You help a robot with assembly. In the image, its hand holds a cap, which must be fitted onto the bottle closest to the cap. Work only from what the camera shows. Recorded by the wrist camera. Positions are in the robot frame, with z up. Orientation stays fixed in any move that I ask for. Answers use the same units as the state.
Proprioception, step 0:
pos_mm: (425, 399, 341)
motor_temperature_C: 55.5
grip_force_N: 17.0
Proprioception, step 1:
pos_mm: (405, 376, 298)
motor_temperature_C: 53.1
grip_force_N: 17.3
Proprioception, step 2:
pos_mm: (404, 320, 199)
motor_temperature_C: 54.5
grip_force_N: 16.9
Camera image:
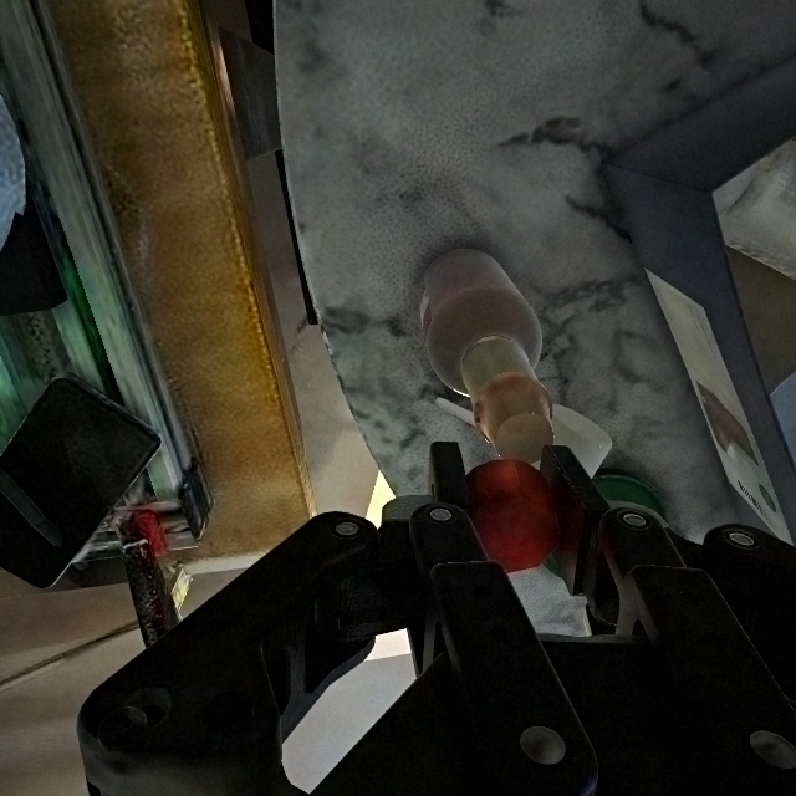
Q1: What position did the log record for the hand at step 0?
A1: (425, 399, 341)
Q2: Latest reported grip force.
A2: 16.9 N
